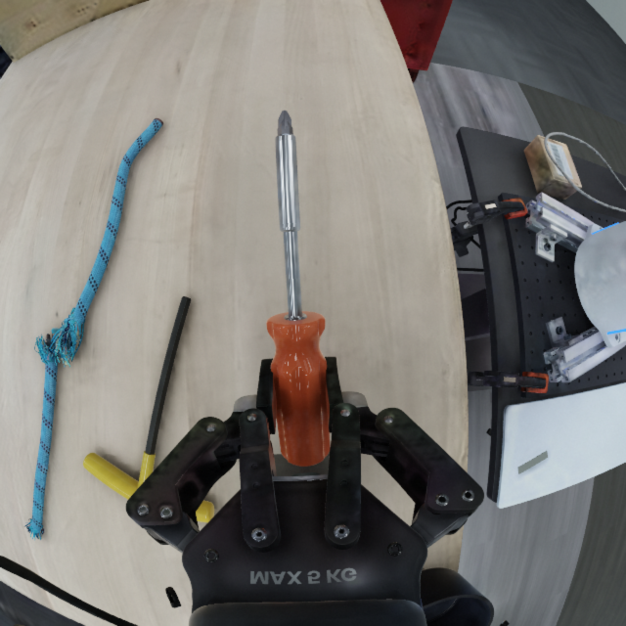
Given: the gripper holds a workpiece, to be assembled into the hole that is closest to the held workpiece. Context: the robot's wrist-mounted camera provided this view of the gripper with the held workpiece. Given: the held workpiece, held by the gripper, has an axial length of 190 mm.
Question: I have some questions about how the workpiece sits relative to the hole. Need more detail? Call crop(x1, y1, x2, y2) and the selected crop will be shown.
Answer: crop(110, 250, 440, 580)
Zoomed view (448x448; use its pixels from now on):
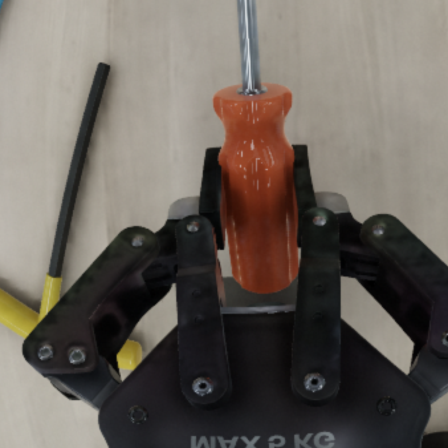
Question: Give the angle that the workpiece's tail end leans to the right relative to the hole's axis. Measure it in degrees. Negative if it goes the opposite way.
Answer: 1.1
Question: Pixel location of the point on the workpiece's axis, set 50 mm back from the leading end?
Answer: (258, 178)
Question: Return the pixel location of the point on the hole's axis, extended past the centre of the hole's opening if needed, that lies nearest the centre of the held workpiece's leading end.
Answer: (264, 306)
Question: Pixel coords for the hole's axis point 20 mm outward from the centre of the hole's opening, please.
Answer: (262, 290)
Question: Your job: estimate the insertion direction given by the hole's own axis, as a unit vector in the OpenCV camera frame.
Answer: [0.07, 0.97, 0.25]
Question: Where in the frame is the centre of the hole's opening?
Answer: (266, 324)
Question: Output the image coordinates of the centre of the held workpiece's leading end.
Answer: (265, 276)
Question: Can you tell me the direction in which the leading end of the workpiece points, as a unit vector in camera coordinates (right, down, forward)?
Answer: [0.05, 0.97, 0.24]
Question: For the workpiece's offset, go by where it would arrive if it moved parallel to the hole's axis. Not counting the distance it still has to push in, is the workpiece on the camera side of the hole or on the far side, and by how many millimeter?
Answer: On the far side, 20.0 mm.
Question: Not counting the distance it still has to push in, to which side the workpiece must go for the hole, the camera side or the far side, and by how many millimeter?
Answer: To the camera side, 20.0 mm.
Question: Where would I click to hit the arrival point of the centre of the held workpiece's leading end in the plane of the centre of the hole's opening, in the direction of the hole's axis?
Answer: (267, 294)
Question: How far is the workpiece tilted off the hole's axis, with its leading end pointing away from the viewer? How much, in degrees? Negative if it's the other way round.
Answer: -0.1
